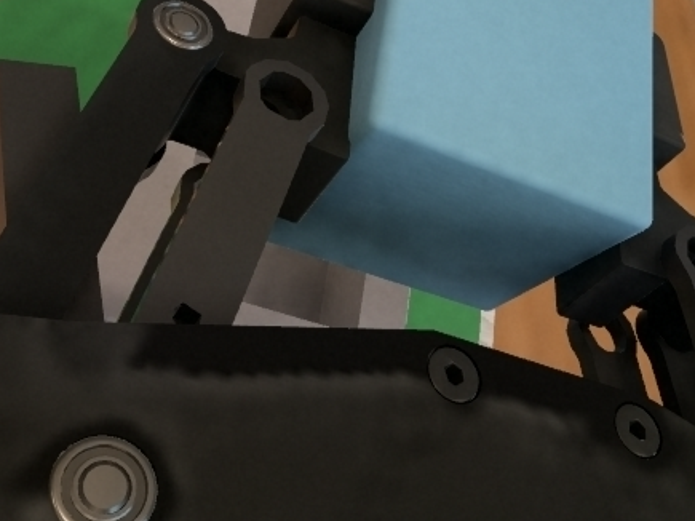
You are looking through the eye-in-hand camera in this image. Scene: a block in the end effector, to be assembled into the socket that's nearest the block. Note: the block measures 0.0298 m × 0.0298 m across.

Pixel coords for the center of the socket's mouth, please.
x=281, y=216
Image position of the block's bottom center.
x=391, y=162
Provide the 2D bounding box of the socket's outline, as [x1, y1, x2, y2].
[163, 100, 381, 335]
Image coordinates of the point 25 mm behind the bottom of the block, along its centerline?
x=504, y=65
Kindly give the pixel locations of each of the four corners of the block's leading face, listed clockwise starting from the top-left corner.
x=297, y=15, x=508, y=100, x=489, y=315, x=249, y=239
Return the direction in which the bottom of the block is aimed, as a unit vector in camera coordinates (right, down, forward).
[-0.46, 0.40, 0.79]
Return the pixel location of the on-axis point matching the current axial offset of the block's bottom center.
x=409, y=88
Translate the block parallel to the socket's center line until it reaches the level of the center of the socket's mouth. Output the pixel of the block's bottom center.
x=263, y=279
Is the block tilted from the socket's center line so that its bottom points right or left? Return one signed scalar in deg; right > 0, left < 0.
0
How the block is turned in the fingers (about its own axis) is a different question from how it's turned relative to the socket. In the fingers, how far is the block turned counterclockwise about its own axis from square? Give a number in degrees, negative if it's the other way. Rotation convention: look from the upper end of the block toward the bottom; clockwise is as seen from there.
1
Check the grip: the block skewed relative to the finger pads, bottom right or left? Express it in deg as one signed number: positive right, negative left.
0
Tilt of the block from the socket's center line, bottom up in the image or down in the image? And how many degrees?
up, 1 degree
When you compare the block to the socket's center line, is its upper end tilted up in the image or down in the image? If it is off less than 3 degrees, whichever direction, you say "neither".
neither
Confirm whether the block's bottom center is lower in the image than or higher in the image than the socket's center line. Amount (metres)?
lower, 0.0108 m
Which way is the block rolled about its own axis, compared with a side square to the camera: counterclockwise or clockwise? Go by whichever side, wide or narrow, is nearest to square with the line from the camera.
counterclockwise
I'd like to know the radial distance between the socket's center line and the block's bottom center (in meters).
0.0111 m
